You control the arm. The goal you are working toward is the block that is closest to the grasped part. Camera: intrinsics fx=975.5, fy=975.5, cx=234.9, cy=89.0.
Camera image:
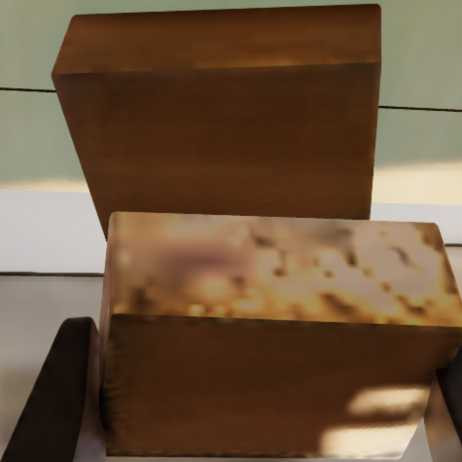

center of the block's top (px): [228, 160]
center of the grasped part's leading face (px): [257, 295]
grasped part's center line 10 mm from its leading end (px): [260, 359]
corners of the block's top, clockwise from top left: [47, 76], [385, 47], [371, 227], [105, 249]
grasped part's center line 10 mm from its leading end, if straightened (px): [262, 359]
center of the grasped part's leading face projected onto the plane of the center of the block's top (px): [248, 179]

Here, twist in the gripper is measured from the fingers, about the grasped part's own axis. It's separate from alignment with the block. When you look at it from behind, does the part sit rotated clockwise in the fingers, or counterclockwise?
clockwise

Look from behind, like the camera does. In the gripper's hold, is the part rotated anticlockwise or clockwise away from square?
It's rotated clockwise by 11 degrees.

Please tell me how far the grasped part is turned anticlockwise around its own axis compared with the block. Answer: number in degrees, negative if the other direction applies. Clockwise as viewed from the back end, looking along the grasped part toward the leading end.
-12

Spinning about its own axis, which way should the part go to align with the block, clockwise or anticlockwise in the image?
It should go anticlockwise.

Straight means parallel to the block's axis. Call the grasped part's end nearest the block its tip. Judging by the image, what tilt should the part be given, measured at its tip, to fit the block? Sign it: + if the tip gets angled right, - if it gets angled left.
-2°

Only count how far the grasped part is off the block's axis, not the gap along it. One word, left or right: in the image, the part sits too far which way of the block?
right

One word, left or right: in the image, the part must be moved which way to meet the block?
left

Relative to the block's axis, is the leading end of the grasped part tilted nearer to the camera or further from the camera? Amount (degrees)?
0°

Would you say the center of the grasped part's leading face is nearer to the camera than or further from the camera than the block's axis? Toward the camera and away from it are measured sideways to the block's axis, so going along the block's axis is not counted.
further

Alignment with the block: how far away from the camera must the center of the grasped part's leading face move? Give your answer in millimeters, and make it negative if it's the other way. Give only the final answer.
-6
